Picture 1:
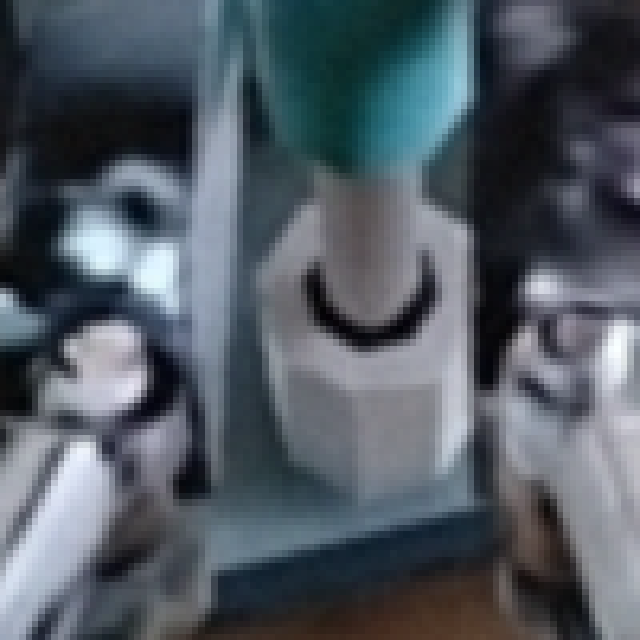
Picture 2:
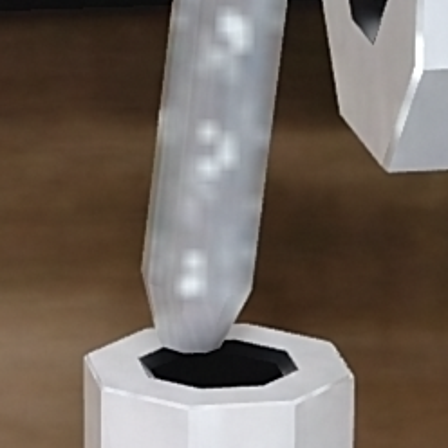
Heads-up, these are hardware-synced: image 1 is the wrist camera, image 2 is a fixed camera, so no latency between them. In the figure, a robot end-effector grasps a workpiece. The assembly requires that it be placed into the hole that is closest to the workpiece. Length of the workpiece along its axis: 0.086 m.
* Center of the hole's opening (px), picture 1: [371, 288]
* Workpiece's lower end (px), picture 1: [371, 306]
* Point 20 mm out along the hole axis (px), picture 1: [368, 210]
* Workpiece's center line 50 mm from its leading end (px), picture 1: [361, 29]
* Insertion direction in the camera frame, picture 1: [0.03, 0.49, 0.87]
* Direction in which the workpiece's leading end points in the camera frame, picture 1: [0.03, 0.58, 0.81]
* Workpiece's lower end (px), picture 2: [188, 345]
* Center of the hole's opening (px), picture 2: [218, 363]
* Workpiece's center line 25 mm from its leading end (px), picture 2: [221, 68]
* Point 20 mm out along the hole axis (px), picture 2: [220, 141]
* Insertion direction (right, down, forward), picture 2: [0.01, 0.95, 0.31]
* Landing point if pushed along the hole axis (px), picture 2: [188, 363]
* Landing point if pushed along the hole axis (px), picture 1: [371, 312]

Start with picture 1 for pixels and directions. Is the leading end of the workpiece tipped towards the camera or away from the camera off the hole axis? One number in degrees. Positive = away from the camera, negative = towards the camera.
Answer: -6

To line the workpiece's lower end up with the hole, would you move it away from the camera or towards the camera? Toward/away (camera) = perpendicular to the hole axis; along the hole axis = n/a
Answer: Away

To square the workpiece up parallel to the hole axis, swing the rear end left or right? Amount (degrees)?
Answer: 0 deg
